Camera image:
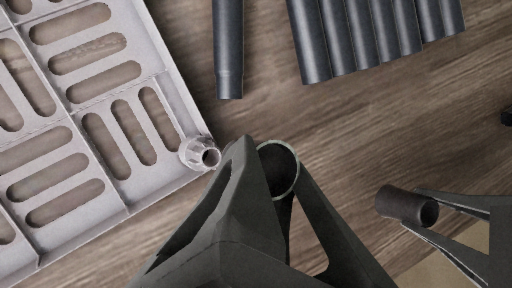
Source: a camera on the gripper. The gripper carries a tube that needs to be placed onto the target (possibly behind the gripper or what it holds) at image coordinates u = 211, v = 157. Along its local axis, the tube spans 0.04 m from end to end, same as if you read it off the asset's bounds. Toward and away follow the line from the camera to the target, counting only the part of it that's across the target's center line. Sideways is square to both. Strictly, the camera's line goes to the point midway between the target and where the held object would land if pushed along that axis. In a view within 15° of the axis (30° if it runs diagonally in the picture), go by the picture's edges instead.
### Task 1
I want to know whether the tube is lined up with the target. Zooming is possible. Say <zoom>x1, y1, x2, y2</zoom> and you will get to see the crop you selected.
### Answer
<zoom>150, 90, 270, 210</zoom>
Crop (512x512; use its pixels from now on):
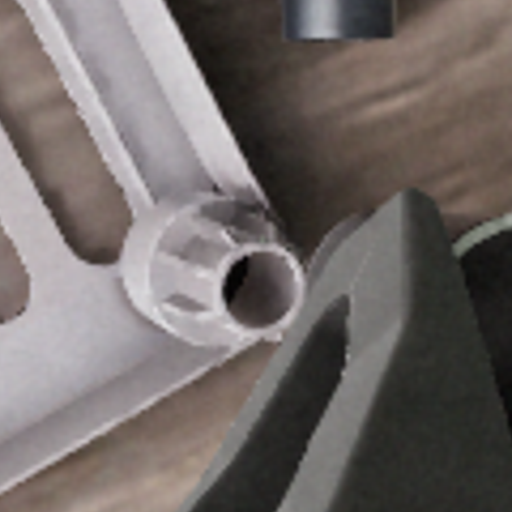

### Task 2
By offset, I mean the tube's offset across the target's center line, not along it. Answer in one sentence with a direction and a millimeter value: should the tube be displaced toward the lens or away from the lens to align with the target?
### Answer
It should be displaced 5.4 mm toward the lens.

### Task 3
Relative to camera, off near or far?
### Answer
Far

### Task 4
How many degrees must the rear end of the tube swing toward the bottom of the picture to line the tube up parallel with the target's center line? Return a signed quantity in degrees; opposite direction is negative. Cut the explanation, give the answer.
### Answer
1

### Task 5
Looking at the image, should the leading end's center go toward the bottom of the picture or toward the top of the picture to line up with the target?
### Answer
Down

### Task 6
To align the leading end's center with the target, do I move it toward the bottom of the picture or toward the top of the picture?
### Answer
Down
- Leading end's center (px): (383,292)
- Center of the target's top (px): (260,289)
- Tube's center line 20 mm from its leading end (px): (448,315)
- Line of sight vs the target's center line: 18°
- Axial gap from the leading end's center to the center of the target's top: 30.3 mm
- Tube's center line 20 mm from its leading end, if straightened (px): (445,316)
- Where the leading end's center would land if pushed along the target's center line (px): (309,264)
